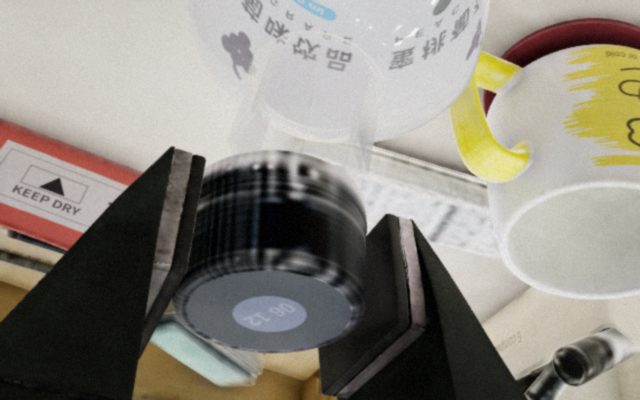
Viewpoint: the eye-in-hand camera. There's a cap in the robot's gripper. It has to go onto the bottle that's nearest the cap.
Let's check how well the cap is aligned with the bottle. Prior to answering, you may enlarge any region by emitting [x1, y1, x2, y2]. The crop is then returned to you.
[150, 0, 470, 320]
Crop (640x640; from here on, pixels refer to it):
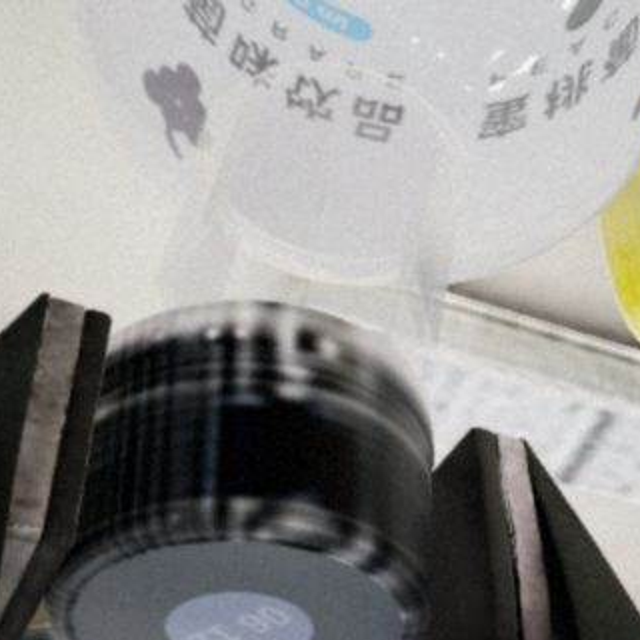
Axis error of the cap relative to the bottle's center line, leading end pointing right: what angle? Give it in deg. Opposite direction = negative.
-10
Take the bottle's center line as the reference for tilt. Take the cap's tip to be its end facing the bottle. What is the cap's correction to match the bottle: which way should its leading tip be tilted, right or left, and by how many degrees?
Right, 10 degrees
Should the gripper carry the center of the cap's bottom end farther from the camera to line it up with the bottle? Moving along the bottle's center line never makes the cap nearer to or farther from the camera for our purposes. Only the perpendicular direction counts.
No
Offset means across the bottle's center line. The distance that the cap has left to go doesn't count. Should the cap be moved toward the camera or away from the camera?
toward the camera
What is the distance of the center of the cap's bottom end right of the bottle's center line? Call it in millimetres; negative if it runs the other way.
-1.4
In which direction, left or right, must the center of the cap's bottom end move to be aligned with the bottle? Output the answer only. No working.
Right
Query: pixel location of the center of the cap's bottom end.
[248, 421]
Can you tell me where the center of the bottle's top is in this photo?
[293, 316]
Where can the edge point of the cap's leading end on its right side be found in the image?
[425, 443]
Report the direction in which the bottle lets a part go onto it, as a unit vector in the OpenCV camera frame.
[0.17, -0.76, 0.63]
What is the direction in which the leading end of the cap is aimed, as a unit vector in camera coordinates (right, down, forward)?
[-0.01, -0.78, 0.62]
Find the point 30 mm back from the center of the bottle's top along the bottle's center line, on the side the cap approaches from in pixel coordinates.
[217, 595]
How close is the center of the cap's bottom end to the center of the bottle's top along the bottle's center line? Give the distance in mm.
11.5 mm
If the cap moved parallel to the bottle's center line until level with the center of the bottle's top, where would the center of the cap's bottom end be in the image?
[275, 325]
